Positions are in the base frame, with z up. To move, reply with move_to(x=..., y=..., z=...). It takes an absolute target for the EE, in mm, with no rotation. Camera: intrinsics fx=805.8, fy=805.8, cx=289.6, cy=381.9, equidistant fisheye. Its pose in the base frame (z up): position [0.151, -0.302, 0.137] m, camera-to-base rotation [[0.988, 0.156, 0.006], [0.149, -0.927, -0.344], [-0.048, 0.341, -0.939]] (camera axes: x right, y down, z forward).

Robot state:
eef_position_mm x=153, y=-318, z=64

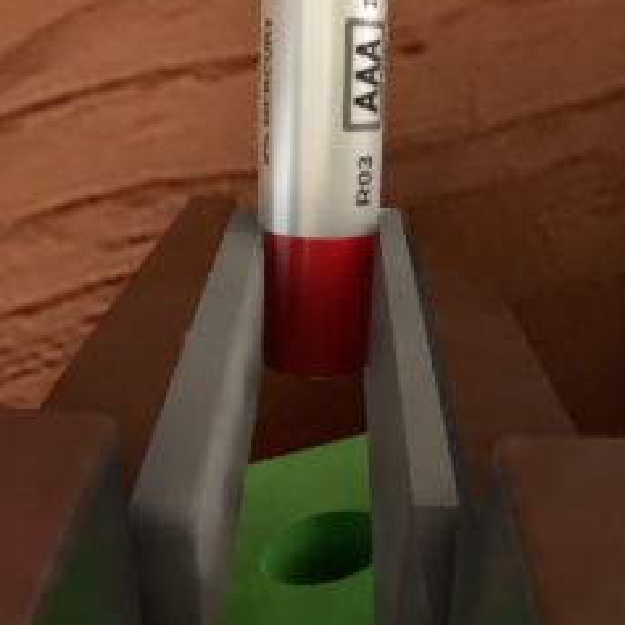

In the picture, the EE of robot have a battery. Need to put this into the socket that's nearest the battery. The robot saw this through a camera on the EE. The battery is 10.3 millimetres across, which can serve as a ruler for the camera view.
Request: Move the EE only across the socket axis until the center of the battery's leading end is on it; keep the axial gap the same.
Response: move_to(x=150, y=-319, z=66)
